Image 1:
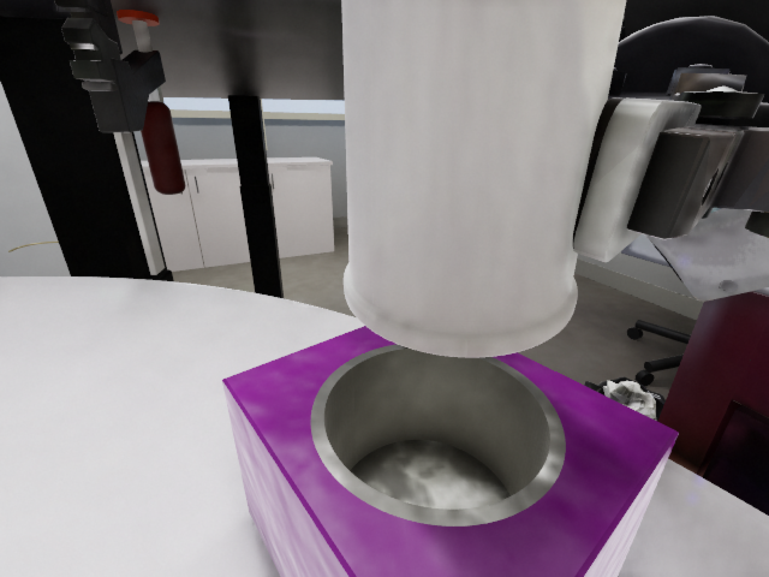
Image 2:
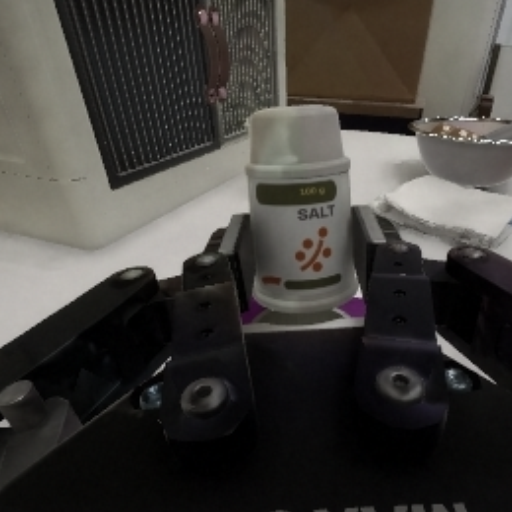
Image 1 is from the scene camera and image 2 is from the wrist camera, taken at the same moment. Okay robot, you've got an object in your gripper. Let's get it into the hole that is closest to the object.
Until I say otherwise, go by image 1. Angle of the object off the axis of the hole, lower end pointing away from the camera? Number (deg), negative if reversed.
10
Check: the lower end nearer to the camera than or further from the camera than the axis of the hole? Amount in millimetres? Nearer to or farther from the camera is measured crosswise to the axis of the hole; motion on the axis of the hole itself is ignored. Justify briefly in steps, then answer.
Image 1: lower end at (454, 286), hole at (433, 406)
Image 2: lower end at (305, 289), hole at (303, 334)
Let g be the gap along the axis, d the offset away from image 1's camera, and s the offset to the right in image 1
s ≈ 2.3 mm
In image 1 it looks 24.0 mm out along the axis: 0.76 g + 0.65 d - 0.01 s = 24.0
In image 2 it looks 18.9 mm out along the axis: 0.76 g - 0.53 d - 0.38 s = 18.9
Solving: g = 28.5 mm, d = 3.6 mm
So: further, 3.6 mm
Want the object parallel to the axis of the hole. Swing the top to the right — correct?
yes
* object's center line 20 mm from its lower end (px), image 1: (459, 191)
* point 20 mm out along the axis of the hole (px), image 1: (439, 330)
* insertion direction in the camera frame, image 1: [-0.01, 0.92, 0.40]
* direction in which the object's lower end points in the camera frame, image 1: [0.05, 0.84, 0.54]
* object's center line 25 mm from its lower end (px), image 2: (301, 231)
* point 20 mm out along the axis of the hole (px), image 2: (304, 300)
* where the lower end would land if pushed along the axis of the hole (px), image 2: (304, 340)
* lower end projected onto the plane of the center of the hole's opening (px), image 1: (444, 397)
